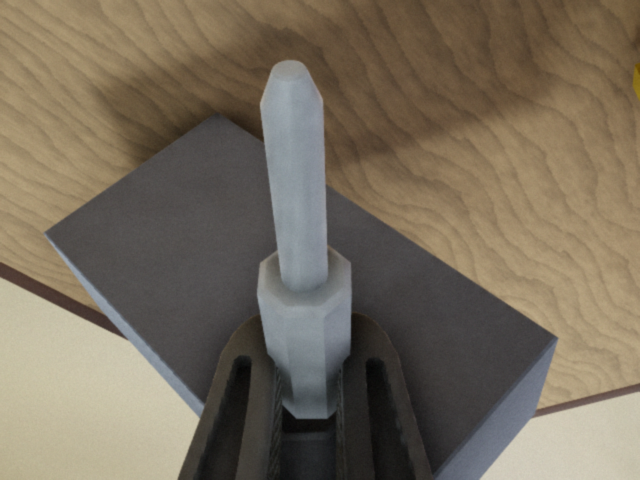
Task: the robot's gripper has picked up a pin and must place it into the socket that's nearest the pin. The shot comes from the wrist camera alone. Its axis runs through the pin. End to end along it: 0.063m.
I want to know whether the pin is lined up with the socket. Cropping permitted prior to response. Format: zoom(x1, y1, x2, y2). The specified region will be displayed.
zoom(130, 150, 460, 480)
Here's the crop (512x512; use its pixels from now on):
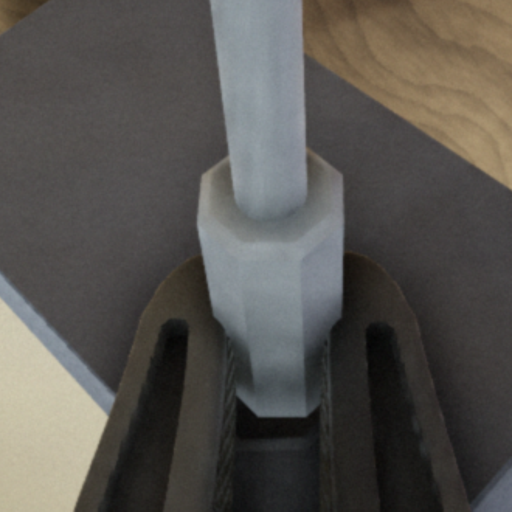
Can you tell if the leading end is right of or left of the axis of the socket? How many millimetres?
1.1 mm right
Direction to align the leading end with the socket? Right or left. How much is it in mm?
1.1 mm left
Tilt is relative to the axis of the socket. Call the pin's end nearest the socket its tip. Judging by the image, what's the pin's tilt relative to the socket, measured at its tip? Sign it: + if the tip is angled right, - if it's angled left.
-6°
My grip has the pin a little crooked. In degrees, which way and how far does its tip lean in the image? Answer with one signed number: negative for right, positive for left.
6°
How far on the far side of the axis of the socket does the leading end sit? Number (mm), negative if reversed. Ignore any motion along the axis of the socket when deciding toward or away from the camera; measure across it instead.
-3.2
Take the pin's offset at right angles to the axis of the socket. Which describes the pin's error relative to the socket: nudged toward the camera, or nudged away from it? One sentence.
It's nudged toward the camera.
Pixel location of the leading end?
(283, 367)
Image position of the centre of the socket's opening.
(273, 367)
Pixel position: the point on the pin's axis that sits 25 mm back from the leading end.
(274, 237)
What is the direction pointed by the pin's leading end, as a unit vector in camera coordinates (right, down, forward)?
[0.03, 0.63, 0.77]
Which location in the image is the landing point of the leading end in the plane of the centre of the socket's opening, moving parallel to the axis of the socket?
(290, 388)
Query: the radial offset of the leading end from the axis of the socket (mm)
3.3
